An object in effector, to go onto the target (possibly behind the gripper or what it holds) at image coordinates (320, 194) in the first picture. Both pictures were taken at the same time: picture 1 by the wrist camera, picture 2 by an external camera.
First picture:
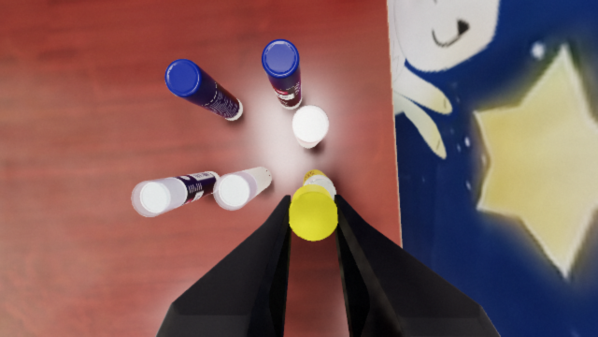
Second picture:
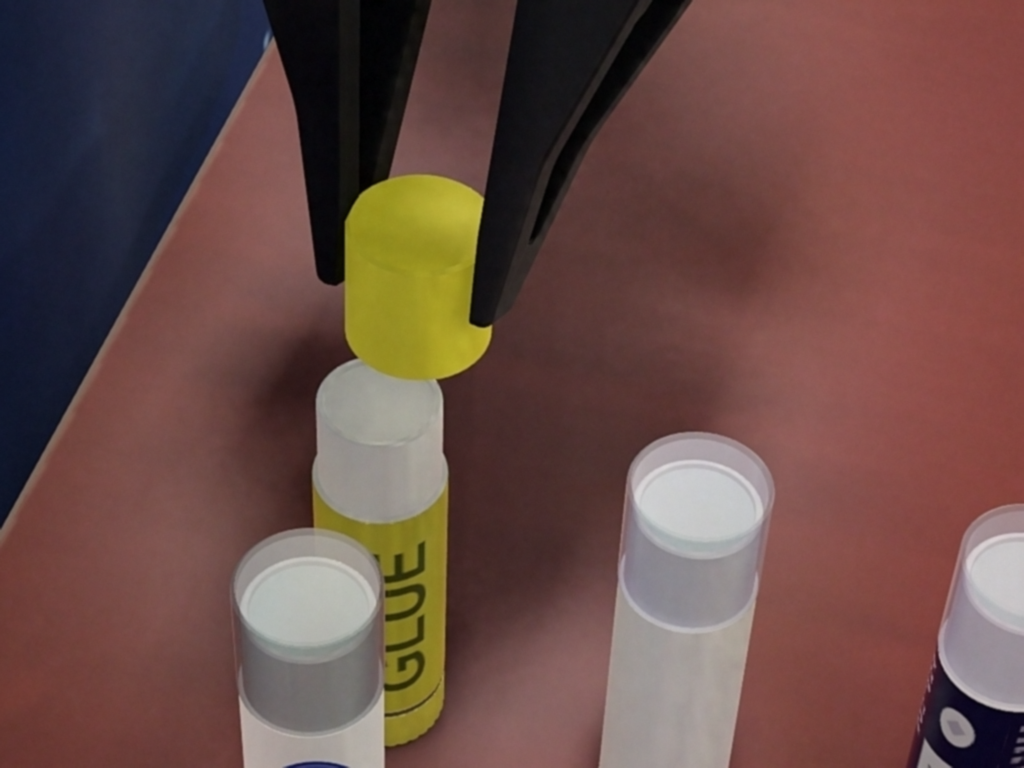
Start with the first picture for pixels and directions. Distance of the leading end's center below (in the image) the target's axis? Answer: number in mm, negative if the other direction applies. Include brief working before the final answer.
Leading end at (312, 204), target at (320, 194)
Gap along the axis ≈ 17.5 mm
Pushed straight on, it lands at (311, 198)
Its miss has a component of 3.8 px toward the bottom of the picture
Scale that way ≈ 1.44 px/mm
Offset = 3.8 / 1.44 = 2.6 mm
Answer: 2.6
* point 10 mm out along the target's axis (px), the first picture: (321, 197)
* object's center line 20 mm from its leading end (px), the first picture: (313, 213)
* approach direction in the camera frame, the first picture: [0.03, -0.06, 1.00]
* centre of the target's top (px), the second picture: (379, 399)
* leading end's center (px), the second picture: (418, 329)
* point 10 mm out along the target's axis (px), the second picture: (379, 360)
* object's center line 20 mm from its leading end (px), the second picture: (420, 243)
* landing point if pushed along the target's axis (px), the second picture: (417, 399)
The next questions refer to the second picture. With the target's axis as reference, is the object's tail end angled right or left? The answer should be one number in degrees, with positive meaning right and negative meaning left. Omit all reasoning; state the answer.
1
